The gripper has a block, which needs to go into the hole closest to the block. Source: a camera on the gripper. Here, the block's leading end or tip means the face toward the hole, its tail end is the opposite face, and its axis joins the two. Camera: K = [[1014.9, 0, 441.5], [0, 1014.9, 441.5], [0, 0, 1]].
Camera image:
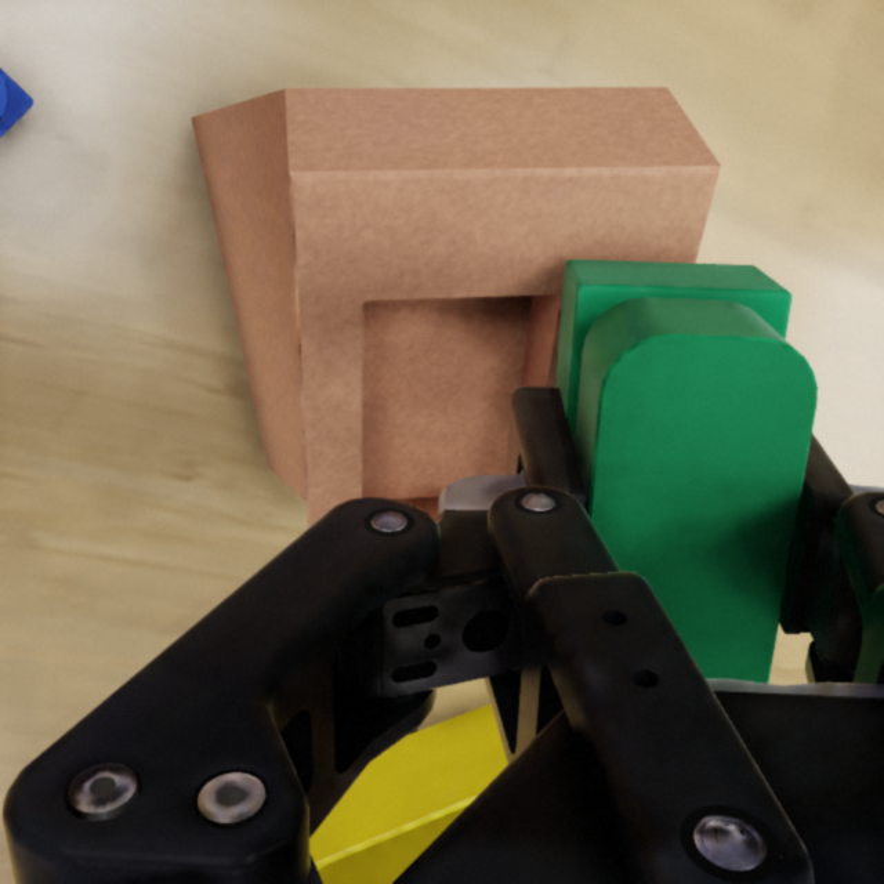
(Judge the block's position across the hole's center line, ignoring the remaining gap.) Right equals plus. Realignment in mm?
-32 mm

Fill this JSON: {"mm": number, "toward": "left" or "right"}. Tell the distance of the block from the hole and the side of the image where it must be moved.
{"mm": 32, "toward": "left"}

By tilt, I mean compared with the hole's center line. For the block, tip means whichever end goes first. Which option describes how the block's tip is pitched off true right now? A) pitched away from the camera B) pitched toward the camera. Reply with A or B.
A

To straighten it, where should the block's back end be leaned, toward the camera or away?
It should be leaned away from the camera.

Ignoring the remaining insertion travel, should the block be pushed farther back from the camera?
Yes.

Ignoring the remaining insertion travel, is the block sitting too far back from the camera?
No.

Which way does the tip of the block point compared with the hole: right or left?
Right
